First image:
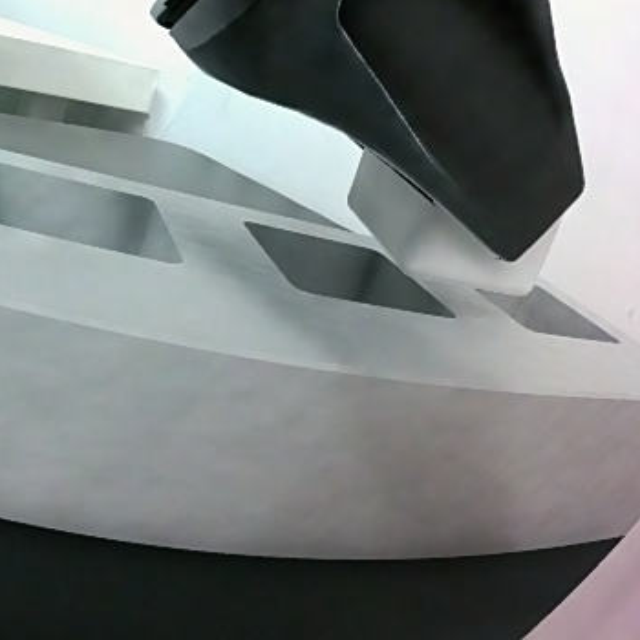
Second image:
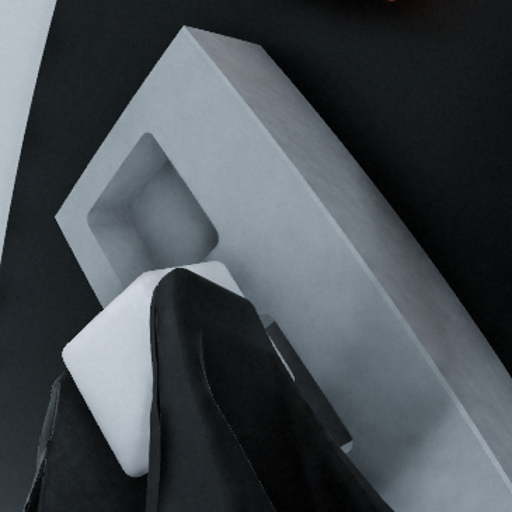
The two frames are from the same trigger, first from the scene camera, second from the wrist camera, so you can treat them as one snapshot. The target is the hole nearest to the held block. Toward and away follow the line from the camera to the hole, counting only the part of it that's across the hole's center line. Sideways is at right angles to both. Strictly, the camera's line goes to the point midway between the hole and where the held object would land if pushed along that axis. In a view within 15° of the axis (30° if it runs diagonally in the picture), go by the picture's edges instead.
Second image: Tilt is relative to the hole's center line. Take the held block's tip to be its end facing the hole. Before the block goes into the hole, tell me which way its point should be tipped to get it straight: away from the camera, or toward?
Toward
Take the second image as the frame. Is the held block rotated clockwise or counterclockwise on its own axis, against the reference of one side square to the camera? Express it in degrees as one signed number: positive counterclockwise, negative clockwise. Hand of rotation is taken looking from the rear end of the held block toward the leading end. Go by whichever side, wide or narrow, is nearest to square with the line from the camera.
12
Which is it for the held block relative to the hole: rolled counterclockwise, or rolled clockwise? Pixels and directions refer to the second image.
clockwise
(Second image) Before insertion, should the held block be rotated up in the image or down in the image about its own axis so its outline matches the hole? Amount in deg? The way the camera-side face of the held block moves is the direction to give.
up, 2°
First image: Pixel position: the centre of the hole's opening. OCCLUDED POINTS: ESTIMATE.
[344, 267]
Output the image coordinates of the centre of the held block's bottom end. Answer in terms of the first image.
[432, 252]
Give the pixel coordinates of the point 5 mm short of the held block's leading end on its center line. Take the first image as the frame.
[442, 229]
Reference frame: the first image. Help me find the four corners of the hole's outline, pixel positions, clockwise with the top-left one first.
[238, 218], [378, 250], [462, 320], [295, 290]
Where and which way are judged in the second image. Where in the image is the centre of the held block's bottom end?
[213, 355]
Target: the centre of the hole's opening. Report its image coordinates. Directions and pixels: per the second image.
[259, 413]
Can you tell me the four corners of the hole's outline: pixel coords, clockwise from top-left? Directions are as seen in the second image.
[178, 383], [267, 307], [358, 446], [251, 501]
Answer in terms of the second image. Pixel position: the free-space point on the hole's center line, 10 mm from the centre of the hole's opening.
[233, 427]
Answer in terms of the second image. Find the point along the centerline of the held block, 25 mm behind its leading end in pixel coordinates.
[140, 381]
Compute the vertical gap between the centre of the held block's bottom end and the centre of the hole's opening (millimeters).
8 mm
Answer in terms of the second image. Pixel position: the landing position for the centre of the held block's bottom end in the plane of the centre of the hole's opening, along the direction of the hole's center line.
[233, 347]
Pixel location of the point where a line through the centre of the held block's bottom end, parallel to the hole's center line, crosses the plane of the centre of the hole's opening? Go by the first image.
[418, 288]
